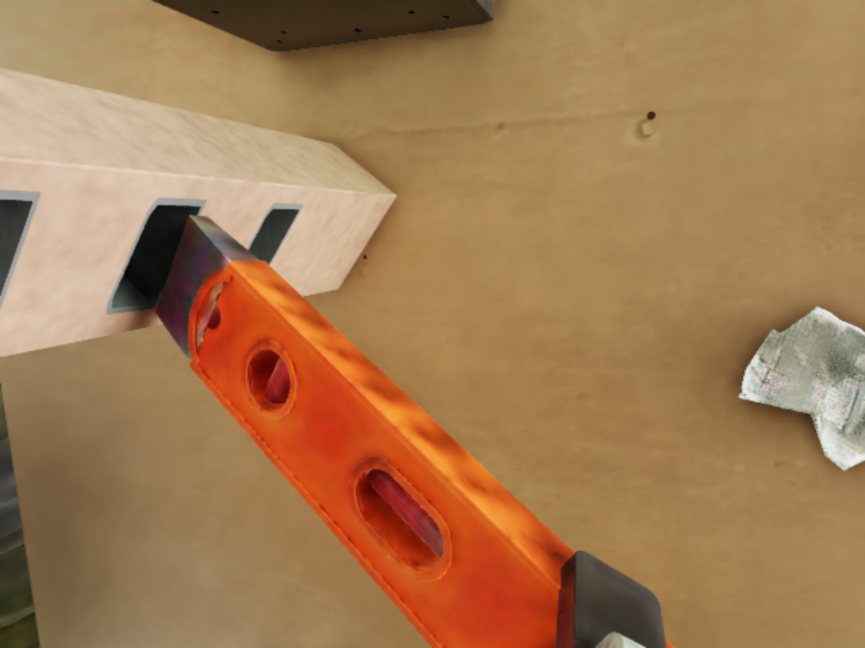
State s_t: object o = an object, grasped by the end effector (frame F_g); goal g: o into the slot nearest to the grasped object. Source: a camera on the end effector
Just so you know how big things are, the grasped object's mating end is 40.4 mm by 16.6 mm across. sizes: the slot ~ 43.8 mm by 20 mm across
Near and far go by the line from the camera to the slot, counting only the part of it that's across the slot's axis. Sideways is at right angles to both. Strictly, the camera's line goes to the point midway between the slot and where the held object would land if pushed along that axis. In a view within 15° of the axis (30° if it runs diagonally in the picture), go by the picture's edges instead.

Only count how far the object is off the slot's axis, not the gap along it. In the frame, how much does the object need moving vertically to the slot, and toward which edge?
4 mm, toward the bottom edge

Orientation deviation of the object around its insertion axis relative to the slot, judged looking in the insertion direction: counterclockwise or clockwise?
counterclockwise

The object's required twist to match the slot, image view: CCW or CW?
CW

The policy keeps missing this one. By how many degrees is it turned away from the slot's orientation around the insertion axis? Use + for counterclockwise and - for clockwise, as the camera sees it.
2°

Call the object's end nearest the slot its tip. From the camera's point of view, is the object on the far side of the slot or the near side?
The far side

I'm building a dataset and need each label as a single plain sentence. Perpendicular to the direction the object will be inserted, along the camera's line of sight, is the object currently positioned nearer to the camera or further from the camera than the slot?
It is positioned further from the camera.

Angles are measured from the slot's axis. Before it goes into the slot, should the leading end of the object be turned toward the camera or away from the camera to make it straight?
toward

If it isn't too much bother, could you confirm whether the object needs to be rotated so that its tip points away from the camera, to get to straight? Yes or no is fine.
No
